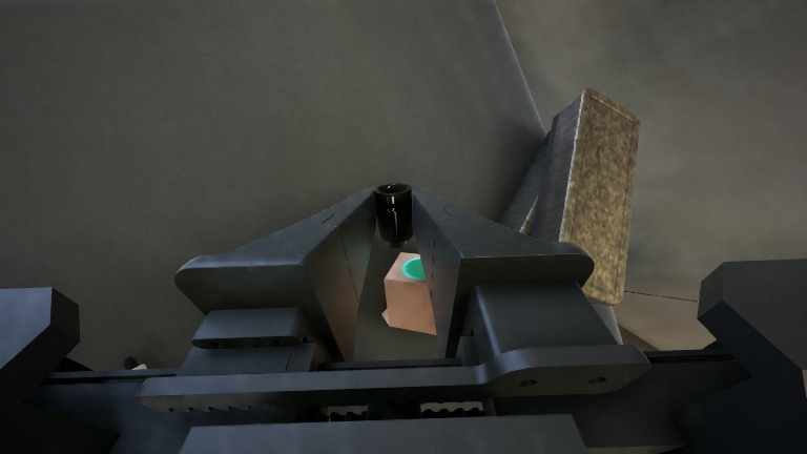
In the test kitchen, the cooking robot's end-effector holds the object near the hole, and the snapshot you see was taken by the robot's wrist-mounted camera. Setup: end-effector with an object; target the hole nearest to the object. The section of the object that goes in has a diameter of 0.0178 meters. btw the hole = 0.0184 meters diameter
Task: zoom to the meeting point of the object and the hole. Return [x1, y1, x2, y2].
[320, 170, 490, 340]
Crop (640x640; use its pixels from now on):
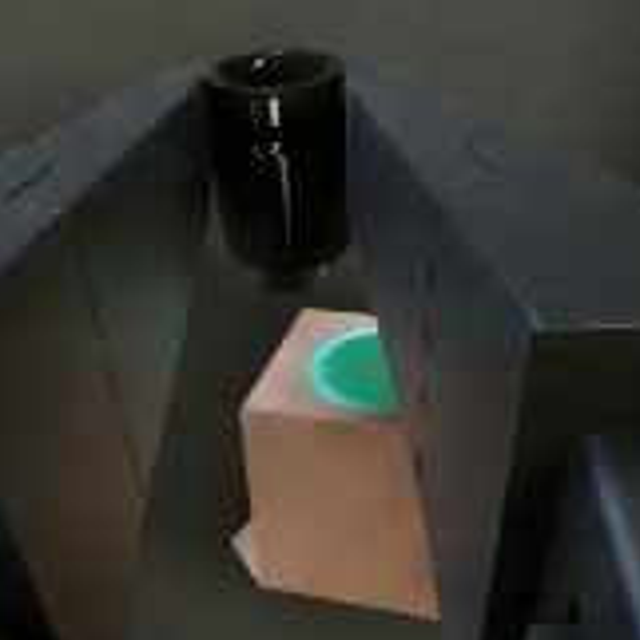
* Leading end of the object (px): x=291, y=277
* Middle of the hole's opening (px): x=384, y=366
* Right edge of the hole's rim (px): x=448, y=362
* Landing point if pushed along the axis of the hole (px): x=300, y=381
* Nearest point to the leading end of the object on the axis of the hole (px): x=380, y=262
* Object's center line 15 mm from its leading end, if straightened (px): x=282, y=175

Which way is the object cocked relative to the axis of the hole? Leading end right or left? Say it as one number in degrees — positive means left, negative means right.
0.5

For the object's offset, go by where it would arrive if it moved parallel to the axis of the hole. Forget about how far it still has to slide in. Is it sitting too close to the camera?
Yes

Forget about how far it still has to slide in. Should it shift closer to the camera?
No
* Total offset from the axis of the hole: 12.5 mm
